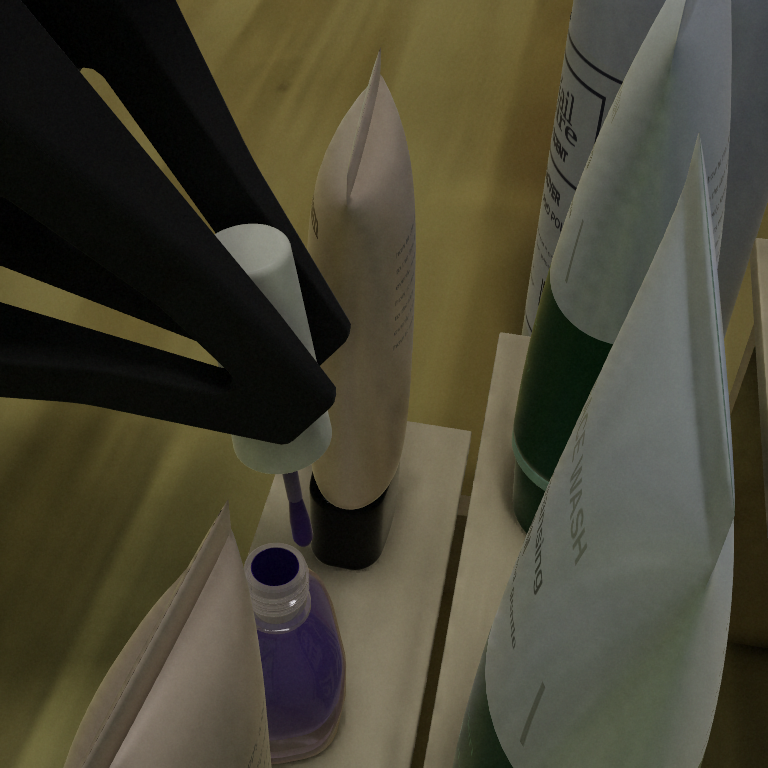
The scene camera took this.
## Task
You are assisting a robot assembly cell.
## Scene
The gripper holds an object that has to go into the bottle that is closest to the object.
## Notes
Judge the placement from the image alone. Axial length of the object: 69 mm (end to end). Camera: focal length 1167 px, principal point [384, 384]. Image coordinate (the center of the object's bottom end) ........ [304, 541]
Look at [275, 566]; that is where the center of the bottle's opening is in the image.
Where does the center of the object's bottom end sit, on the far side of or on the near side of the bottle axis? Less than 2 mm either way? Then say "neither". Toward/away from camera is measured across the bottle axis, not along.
neither

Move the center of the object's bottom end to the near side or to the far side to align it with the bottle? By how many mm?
near side, 1 mm

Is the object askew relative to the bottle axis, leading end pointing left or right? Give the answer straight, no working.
right

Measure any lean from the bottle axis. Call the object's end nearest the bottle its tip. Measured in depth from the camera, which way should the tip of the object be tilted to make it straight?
Away from the camera

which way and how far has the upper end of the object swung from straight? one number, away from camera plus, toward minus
+2°

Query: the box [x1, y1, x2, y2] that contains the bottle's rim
[251, 547, 298, 585]

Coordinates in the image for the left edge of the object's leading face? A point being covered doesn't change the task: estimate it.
[293, 542]

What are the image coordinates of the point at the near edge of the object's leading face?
[304, 549]

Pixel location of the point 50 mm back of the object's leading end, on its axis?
[263, 341]

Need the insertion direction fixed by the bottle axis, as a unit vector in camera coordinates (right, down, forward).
[-0.03, 0.72, 0.70]

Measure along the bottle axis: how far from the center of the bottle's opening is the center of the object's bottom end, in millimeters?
6 mm

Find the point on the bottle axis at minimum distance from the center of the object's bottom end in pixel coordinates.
[274, 546]

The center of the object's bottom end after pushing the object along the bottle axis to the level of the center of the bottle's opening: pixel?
[304, 560]
